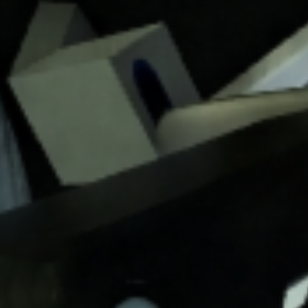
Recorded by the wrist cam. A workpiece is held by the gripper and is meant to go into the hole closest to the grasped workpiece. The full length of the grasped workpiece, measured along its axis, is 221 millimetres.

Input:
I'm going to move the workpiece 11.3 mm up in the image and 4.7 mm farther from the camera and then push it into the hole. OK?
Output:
Not yet. Tilt the workpiece's rear end 4.1° down in the image, pivoting on its leading end. Then make that move, and push it straight in.
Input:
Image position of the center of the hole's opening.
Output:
[159, 107]
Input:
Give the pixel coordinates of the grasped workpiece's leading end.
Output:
[164, 152]
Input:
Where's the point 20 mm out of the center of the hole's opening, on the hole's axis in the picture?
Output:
[212, 99]
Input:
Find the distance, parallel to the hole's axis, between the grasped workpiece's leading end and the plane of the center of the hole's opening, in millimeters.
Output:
5.4 mm
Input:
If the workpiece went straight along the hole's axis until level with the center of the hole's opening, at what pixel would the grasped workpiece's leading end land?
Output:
[151, 153]
